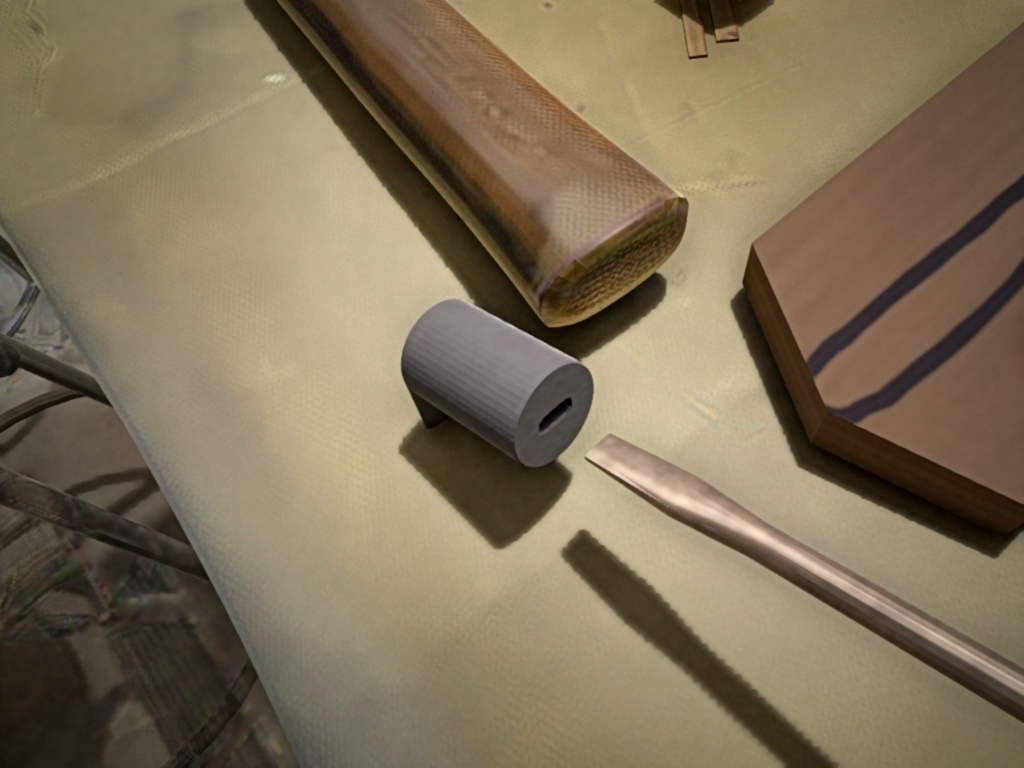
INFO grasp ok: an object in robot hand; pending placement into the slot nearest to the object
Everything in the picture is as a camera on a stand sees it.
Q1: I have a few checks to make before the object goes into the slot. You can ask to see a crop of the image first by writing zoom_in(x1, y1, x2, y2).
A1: zoom_in(500, 310, 730, 540)
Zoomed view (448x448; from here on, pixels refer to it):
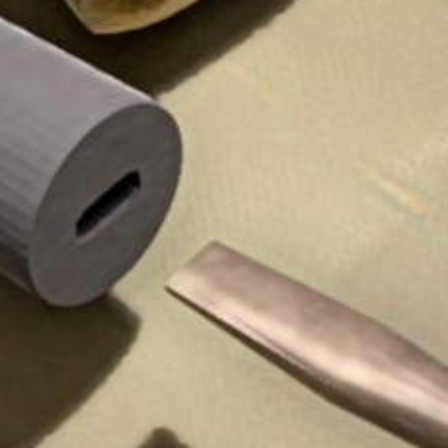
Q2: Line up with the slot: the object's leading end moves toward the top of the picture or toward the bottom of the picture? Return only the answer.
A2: Up
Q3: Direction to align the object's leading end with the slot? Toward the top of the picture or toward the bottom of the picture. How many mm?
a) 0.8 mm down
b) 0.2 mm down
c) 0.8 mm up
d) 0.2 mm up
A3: c
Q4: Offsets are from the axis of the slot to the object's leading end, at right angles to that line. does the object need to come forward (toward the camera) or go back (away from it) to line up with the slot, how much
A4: forward, 1.9 mm
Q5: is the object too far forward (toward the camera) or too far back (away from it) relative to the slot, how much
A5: too far back, 1.9 mm
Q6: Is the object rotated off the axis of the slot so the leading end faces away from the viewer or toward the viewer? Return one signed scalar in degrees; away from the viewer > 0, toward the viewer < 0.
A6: 1
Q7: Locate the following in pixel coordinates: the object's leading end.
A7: x=190, y=265
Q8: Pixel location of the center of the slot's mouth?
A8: x=108, y=206
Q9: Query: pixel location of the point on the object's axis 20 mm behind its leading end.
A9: x=376, y=374
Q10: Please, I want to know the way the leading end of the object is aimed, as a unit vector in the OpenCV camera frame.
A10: [-0.70, -0.40, 0.59]
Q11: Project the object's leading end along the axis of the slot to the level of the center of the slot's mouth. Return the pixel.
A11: x=113, y=219
